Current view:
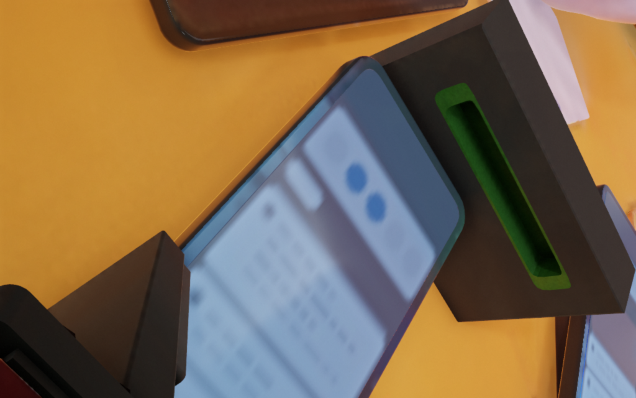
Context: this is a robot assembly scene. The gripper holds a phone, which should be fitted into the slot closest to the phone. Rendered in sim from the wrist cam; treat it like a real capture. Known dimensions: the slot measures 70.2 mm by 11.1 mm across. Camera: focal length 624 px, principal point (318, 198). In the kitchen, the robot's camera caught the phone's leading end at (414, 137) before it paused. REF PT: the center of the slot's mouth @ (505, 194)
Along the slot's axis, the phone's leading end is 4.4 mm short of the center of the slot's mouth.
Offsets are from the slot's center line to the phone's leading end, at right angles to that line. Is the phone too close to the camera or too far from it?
Too close
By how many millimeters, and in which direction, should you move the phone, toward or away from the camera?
5 mm away from the camera
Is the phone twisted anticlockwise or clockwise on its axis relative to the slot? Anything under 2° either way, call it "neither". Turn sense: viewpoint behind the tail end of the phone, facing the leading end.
neither
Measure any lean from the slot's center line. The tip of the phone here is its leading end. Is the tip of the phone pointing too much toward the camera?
Yes
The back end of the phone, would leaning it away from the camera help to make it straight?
No
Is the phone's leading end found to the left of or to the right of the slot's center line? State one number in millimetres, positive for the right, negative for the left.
-35
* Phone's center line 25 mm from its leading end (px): (380, 184)
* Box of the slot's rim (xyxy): [442, 98, 564, 278]
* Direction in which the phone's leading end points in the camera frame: [0.50, -0.63, 0.59]
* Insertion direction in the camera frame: [0.50, -0.57, 0.65]
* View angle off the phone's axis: 44°
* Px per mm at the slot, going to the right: 3.1
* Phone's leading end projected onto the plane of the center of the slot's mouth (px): (419, 130)
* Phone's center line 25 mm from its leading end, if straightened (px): (381, 179)
